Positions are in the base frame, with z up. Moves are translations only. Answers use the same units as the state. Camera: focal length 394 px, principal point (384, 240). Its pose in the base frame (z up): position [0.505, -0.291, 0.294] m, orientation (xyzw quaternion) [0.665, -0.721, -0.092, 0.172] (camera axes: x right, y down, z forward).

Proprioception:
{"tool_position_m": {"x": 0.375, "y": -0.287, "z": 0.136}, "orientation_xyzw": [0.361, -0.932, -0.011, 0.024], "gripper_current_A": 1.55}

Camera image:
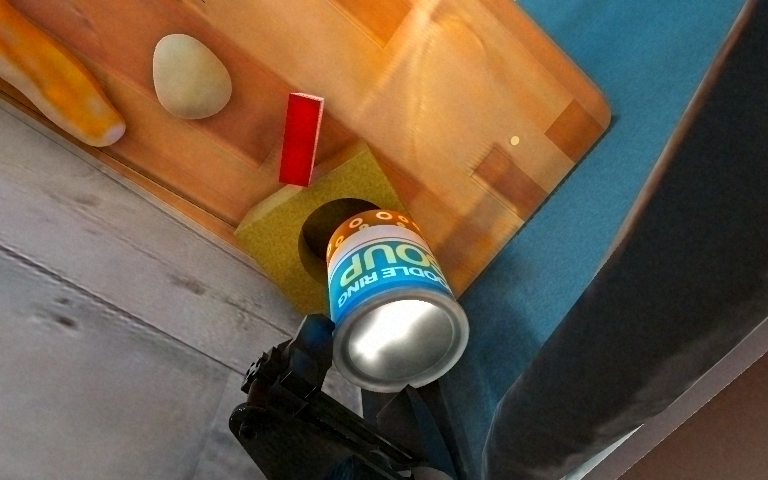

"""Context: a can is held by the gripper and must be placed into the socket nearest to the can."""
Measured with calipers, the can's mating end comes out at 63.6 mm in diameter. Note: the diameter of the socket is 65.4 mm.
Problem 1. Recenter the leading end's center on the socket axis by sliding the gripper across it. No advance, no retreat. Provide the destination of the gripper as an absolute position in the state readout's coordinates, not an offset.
{"x": 0.379, "y": -0.270, "z": 0.136}
